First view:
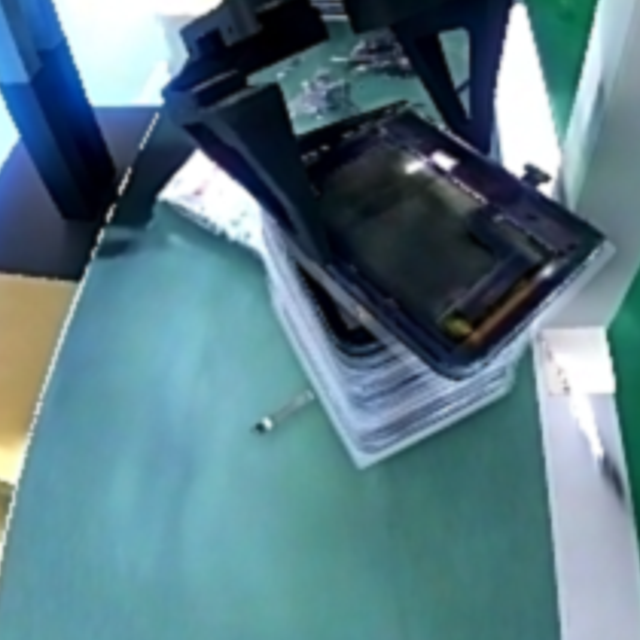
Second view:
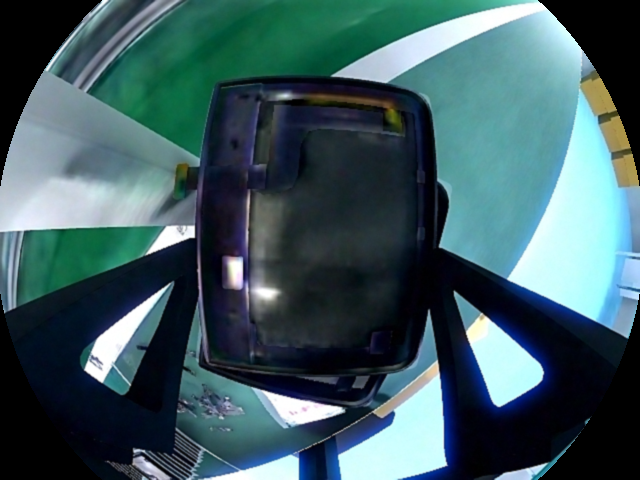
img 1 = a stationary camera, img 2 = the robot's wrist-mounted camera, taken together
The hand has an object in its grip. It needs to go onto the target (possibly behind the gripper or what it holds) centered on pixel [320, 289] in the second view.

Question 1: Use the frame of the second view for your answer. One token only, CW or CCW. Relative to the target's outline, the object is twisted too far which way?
CCW
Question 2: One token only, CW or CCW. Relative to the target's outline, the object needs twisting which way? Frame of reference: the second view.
CW
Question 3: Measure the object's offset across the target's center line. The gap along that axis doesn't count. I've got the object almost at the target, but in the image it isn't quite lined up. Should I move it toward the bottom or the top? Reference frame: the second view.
bottom
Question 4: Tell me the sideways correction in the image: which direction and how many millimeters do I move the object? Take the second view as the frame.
Right, 1.7 mm
